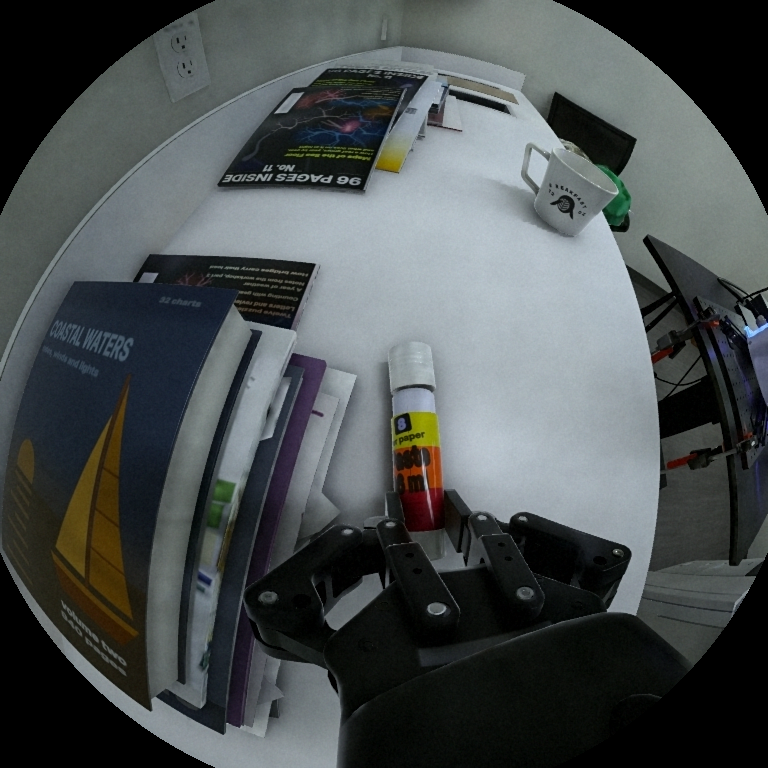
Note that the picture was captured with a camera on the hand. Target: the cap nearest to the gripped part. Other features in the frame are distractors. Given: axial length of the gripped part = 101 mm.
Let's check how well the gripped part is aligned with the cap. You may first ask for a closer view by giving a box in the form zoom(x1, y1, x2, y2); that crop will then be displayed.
zoom(300, 380, 510, 590)
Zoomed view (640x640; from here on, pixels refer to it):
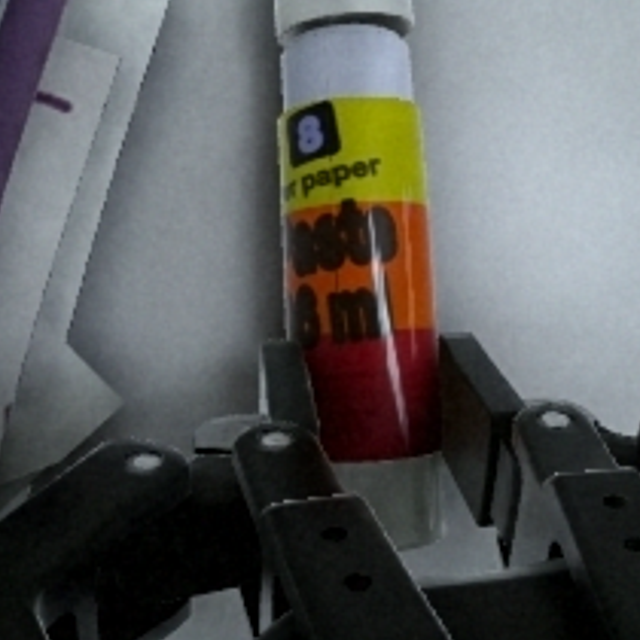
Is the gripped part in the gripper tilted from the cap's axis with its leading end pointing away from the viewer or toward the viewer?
away
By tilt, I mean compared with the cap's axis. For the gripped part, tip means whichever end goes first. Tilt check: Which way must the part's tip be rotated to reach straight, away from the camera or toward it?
The tip must be rotated 3.3° toward the camera.
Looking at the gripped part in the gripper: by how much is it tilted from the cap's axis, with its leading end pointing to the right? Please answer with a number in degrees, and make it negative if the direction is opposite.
1.4
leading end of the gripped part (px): (344, 44)
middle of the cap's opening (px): (345, 35)
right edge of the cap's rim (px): (410, 29)
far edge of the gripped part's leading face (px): (346, 63)
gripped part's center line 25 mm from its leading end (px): (352, 159)
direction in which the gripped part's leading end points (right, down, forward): [-0.03, -0.92, 0.39]
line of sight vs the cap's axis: 72.4°
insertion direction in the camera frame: [-0.06, -0.94, 0.34]
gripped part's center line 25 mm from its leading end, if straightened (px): (355, 160)
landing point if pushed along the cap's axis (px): (343, 38)
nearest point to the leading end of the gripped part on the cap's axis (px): (346, 41)
